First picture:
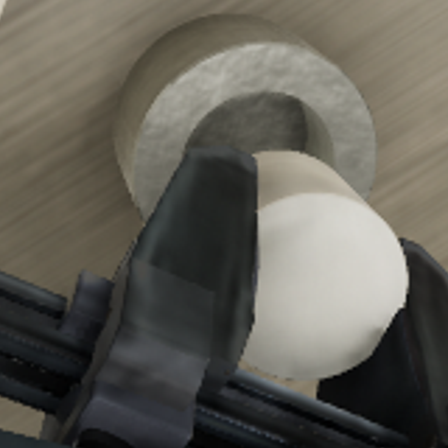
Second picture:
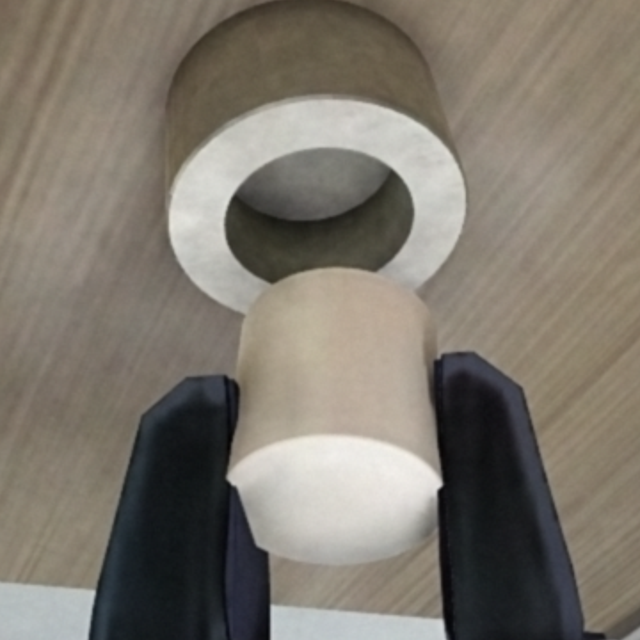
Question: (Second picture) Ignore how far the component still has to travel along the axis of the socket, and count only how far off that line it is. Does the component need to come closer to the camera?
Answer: Yes.
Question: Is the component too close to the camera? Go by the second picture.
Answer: No.
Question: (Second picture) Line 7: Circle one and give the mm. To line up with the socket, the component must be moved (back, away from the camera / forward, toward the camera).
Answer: Forward, toward the camera, 4.8 mm
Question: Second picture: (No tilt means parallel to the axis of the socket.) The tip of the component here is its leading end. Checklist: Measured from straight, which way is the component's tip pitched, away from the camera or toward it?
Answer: The tip is pitched 3° away from the camera.
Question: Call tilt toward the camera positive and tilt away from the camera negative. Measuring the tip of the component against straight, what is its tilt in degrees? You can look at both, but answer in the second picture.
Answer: -3°
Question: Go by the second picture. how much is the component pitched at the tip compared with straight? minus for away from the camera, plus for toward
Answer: -3°
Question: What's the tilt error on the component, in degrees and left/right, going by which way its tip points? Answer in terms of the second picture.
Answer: 8° right
